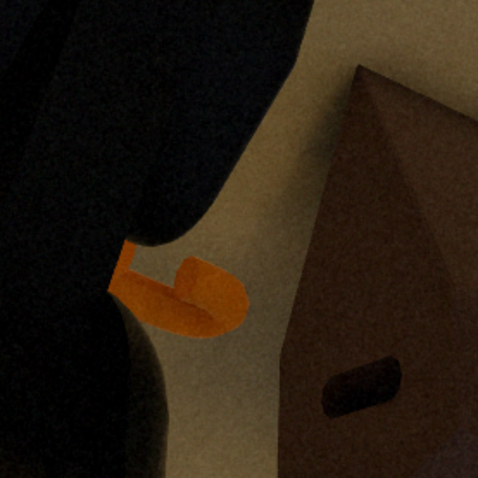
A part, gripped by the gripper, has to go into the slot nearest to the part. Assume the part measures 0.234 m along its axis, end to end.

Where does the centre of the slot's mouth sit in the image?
(360, 387)

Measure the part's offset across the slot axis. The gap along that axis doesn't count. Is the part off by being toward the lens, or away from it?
Toward the lens, 1.6 mm.

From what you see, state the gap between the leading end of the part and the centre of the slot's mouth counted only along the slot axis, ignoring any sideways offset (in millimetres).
27.1 mm

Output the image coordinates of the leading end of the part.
(235, 319)

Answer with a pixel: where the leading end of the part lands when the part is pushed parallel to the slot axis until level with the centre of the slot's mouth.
(372, 375)

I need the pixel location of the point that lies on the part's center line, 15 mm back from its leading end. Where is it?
(156, 285)

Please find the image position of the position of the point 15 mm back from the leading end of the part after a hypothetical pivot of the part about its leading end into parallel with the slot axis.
(154, 287)
